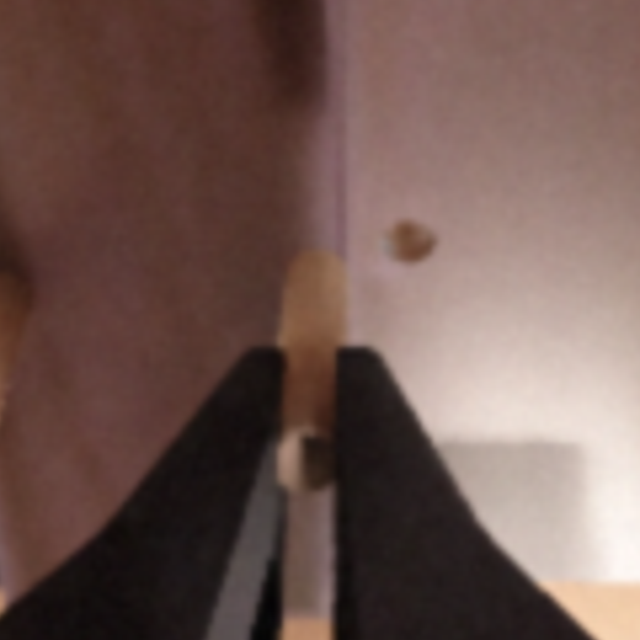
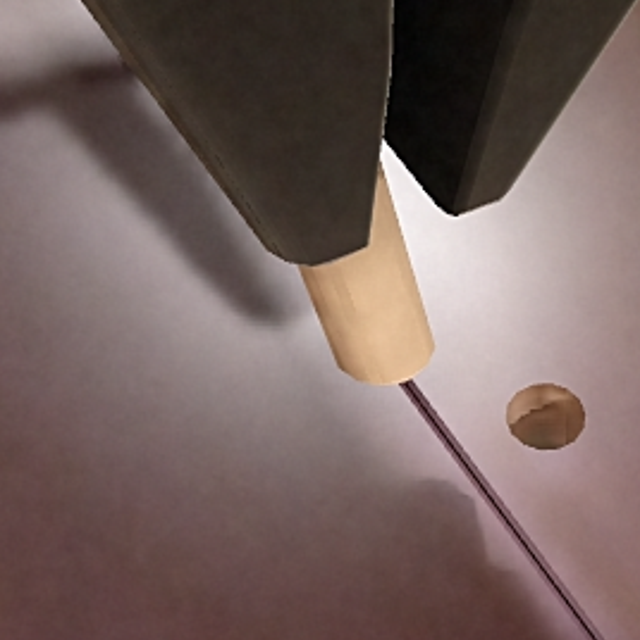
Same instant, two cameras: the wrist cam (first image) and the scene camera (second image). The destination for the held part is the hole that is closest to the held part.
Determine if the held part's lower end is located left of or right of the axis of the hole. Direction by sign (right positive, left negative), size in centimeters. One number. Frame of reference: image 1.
-0.83
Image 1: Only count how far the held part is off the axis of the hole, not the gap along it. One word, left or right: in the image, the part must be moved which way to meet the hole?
right
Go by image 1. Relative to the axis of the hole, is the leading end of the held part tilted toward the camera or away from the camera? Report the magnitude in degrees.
Away, 14.7°
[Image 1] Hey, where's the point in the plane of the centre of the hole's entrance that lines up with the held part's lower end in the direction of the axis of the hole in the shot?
(323, 207)
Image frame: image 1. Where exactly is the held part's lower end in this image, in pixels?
(318, 273)
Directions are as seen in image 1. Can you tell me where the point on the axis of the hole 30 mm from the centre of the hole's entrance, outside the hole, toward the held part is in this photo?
(409, 483)
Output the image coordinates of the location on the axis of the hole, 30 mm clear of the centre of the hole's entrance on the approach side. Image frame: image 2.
(547, 143)
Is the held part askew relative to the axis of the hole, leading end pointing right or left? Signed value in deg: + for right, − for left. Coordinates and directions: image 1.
-1.1
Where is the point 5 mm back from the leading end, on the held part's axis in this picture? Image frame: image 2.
(367, 298)
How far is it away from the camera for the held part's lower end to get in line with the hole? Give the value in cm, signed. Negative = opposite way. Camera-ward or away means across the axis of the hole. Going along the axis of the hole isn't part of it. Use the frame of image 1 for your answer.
+0.39
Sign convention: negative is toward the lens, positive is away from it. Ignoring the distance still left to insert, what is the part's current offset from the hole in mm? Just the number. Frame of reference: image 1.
-3.9
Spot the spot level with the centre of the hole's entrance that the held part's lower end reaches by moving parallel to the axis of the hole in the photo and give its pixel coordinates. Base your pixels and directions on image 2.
(404, 426)
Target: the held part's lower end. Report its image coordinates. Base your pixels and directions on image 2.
(387, 357)
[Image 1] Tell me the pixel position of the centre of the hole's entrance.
(408, 242)
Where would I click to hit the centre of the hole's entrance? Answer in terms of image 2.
(546, 416)
